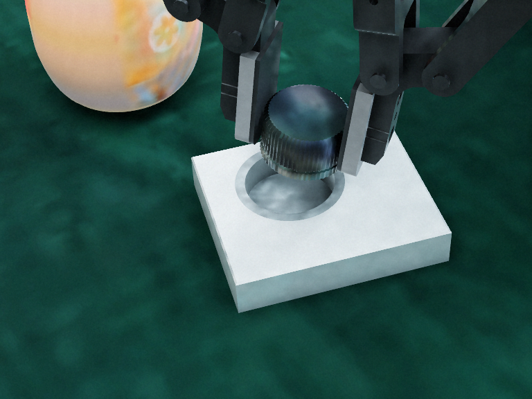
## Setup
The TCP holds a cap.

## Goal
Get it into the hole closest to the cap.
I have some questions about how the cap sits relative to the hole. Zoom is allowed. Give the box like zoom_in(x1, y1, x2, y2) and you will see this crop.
zoom_in(200, 40, 440, 280)
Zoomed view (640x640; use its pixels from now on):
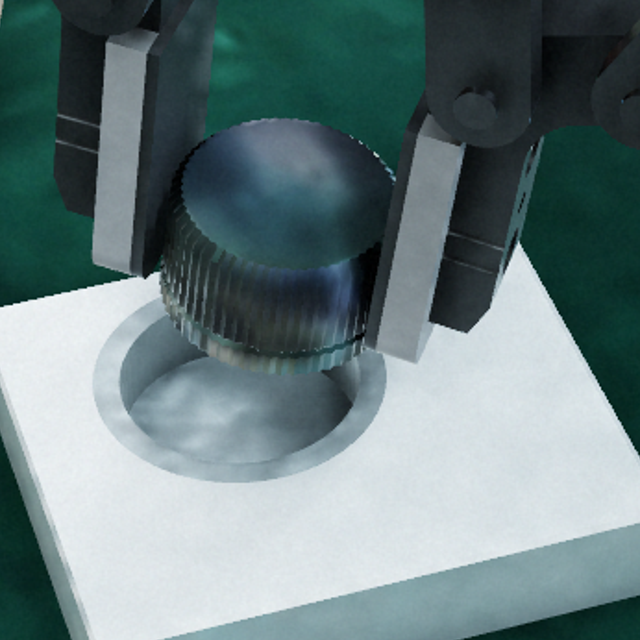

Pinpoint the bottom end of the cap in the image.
[276, 288]

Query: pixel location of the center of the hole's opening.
[239, 377]

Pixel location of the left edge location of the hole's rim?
[118, 381]

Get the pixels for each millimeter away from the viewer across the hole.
5.4

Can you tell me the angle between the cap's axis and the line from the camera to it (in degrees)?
44.3

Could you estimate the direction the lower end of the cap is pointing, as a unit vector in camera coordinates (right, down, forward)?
[-0.06, 0.66, 0.75]

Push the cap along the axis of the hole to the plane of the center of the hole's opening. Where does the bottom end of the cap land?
[278, 344]

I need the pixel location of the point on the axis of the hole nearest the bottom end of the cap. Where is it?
[236, 320]

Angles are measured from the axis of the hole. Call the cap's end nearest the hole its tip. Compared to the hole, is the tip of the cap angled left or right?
Left.

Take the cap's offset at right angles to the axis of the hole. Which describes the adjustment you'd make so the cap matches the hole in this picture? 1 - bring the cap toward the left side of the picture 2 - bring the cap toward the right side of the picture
1

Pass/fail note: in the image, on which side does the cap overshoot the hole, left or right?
Right

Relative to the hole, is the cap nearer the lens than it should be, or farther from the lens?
Farther

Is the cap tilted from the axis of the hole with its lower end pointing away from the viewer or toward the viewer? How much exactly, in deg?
3.9° away

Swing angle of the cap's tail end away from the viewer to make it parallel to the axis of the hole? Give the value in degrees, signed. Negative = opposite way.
3.9
